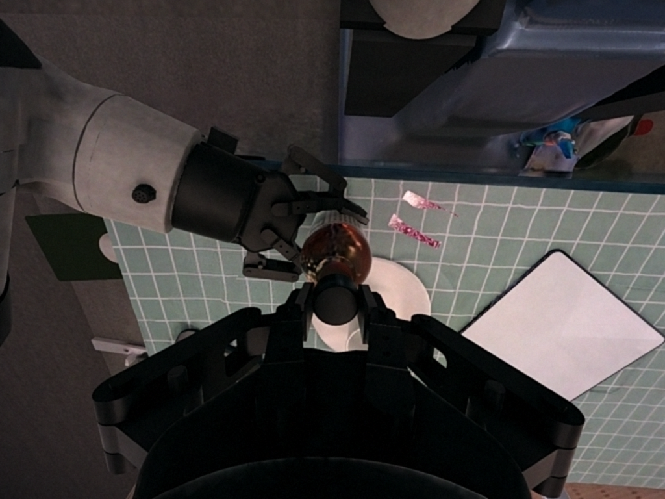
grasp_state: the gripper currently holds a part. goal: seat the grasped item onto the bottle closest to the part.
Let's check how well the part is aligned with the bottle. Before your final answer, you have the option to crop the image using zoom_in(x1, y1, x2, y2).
zoom_in(310, 250, 410, 350)
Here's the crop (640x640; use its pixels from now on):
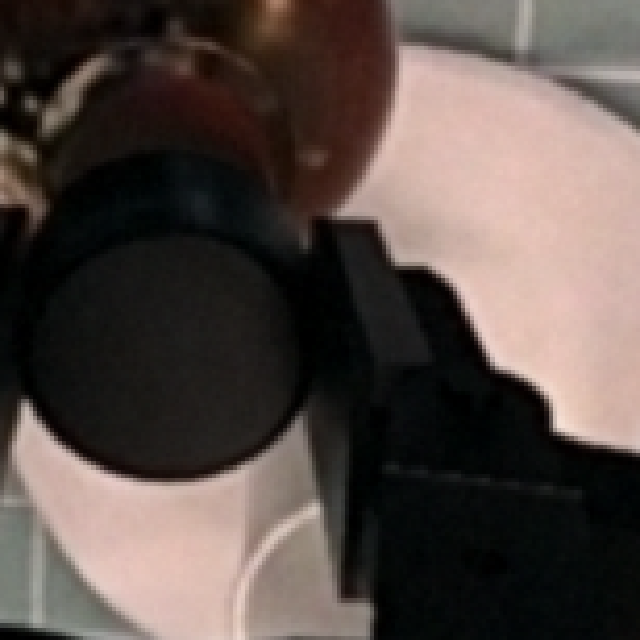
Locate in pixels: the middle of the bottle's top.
(163, 223)
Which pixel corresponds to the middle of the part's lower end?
(166, 278)
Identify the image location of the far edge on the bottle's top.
(161, 321)
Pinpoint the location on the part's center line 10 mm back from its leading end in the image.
(166, 326)
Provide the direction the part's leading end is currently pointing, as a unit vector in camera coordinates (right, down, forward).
[0.02, -0.30, 0.95]
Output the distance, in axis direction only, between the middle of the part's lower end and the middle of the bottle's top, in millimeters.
3.4 mm
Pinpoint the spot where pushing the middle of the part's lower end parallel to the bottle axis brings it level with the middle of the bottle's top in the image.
(166, 262)
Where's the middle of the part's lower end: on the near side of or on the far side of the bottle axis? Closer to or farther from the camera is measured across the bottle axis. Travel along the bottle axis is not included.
far side
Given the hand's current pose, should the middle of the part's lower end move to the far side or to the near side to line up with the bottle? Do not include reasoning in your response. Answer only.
near side
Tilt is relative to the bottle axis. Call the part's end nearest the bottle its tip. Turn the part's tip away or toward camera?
toward
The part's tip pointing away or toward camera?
away
